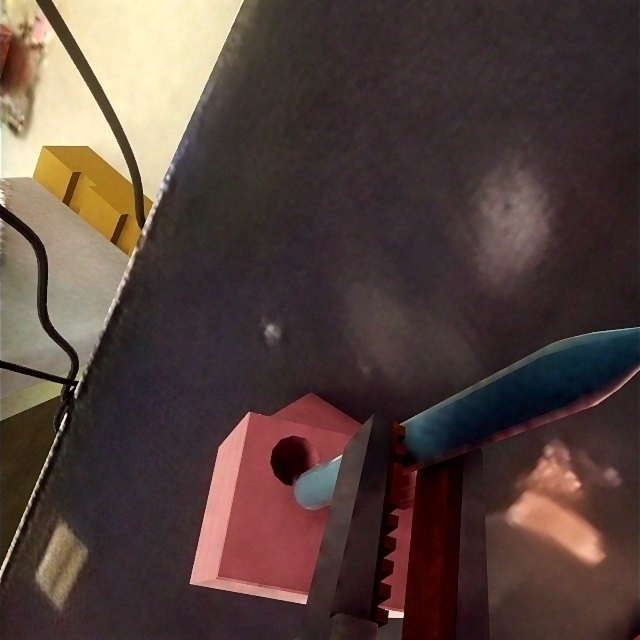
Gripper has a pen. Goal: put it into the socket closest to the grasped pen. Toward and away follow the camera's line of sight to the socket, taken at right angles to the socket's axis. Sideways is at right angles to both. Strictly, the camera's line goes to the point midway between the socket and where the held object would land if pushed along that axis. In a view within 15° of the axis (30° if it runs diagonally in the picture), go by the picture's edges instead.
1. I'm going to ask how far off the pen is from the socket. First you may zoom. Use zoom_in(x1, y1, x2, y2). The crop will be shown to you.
zoom_in(190, 420, 410, 640)
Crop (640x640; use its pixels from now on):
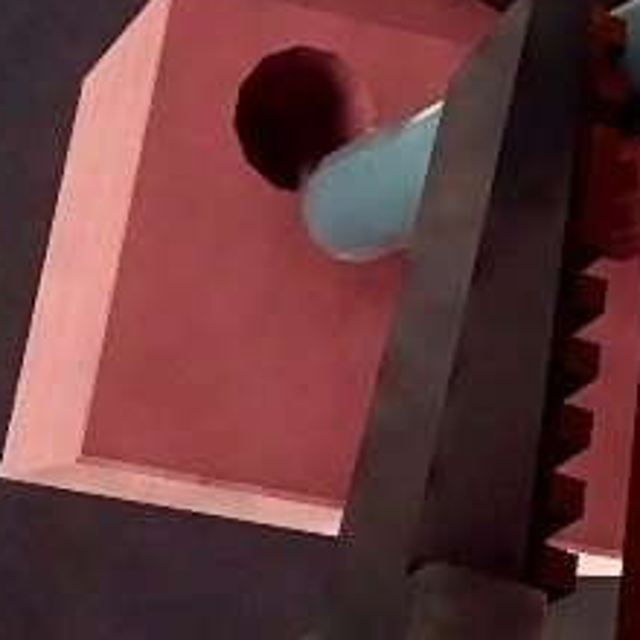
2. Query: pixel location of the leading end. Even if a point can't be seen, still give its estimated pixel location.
[351, 206]
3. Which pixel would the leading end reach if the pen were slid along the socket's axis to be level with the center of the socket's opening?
[332, 216]
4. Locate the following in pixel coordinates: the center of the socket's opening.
[306, 119]
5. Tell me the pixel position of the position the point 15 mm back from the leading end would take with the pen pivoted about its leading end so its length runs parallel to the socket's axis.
[398, 183]
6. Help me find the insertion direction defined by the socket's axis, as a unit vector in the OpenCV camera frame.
[-0.30, 0.37, 0.88]
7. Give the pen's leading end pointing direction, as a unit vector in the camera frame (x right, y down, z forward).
[-0.31, 0.35, 0.88]
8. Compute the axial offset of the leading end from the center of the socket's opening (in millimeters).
6.8 mm
